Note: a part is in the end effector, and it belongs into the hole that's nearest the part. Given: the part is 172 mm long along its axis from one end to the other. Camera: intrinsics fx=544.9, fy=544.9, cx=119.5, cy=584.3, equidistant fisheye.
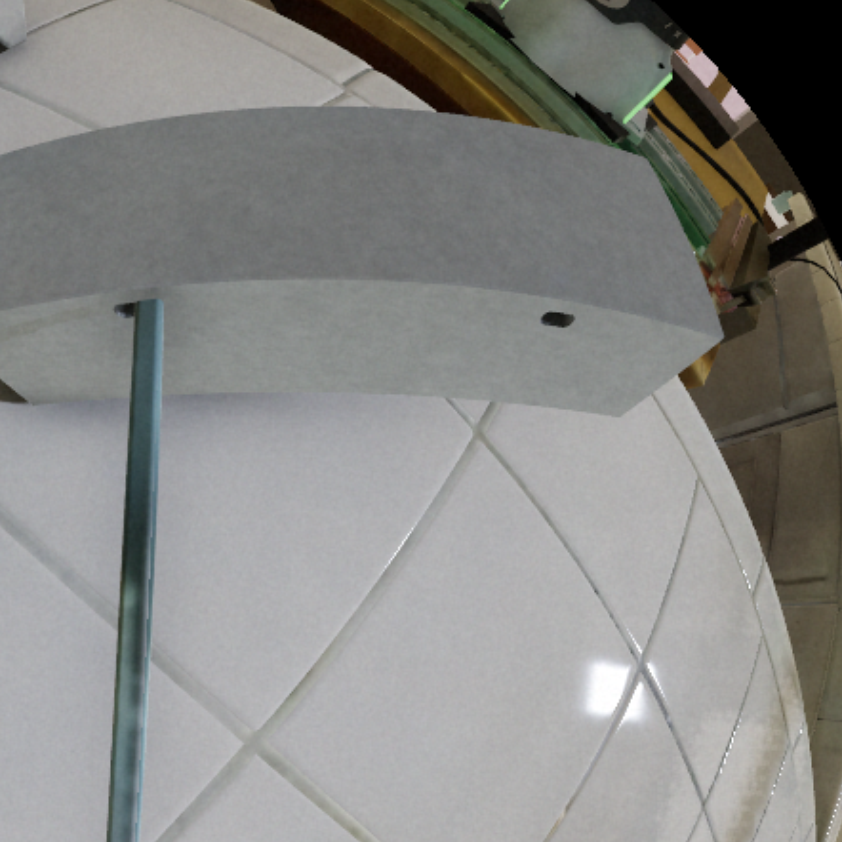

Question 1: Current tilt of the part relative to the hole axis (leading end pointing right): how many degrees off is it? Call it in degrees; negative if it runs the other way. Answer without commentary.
0
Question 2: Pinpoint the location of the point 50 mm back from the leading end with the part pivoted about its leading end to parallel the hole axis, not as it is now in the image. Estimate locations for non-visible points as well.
[131, 634]
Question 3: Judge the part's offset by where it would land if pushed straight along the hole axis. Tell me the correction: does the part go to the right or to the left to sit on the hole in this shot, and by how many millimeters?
To the left, 2.6 millimeters
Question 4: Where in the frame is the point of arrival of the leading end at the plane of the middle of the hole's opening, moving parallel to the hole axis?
[149, 294]
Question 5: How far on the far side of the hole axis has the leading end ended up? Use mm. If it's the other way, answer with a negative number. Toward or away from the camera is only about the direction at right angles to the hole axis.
-5.1
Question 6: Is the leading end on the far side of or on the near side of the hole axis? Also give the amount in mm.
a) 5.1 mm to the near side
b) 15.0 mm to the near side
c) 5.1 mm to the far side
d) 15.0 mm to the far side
a
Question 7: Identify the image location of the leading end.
[149, 304]
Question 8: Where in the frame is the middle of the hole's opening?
[132, 310]
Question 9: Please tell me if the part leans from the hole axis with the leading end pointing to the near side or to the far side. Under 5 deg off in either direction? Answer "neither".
neither
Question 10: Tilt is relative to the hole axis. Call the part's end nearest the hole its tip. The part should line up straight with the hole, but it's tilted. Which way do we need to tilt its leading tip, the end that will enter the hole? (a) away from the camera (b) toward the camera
b
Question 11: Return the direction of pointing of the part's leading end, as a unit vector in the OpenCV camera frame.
[0.05, -0.99, 0.12]
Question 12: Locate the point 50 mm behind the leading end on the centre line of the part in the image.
[134, 634]
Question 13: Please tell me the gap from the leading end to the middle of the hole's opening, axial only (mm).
2.0 mm
